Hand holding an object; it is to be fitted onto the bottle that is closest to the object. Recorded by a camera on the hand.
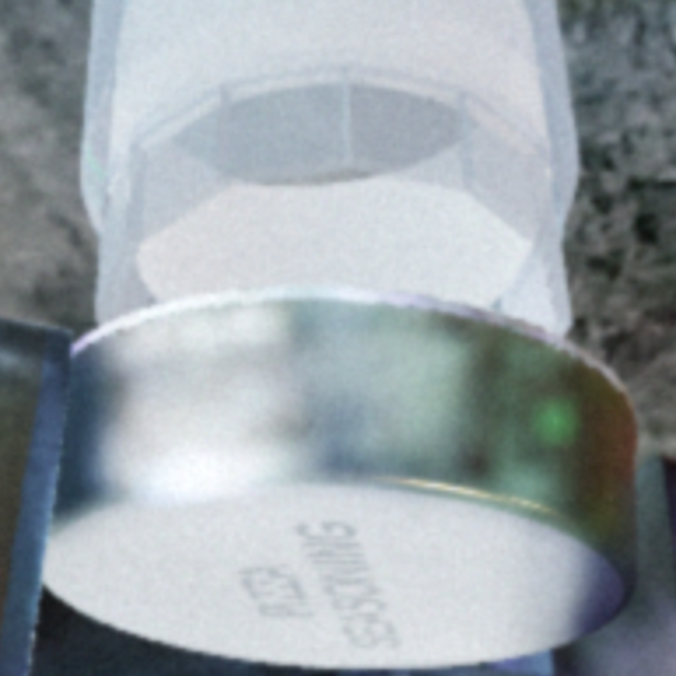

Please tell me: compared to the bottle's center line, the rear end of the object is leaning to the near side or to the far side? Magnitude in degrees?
13 deg to the far side

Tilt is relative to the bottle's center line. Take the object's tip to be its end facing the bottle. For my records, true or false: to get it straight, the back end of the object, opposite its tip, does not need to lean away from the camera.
True

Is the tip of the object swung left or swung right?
It's swung right.

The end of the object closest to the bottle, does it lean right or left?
It leans right.

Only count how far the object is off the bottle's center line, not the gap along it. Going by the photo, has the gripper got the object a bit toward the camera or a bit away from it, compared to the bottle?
A bit toward the camera, 2.2 mm.

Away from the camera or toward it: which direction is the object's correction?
Away from the camera.

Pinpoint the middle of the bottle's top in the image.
[335, 318]

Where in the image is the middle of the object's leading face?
[339, 412]

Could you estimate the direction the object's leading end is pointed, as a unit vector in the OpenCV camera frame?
[0.06, -0.87, 0.50]

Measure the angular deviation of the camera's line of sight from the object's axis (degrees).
67

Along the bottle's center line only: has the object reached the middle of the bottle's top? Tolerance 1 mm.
no

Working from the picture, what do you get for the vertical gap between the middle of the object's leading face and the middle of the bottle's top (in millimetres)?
10.9

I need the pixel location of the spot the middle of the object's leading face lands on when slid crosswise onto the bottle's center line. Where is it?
[339, 429]

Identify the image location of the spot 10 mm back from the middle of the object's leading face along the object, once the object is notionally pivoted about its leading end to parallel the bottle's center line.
[344, 524]

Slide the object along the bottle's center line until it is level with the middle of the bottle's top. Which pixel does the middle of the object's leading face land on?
[335, 301]
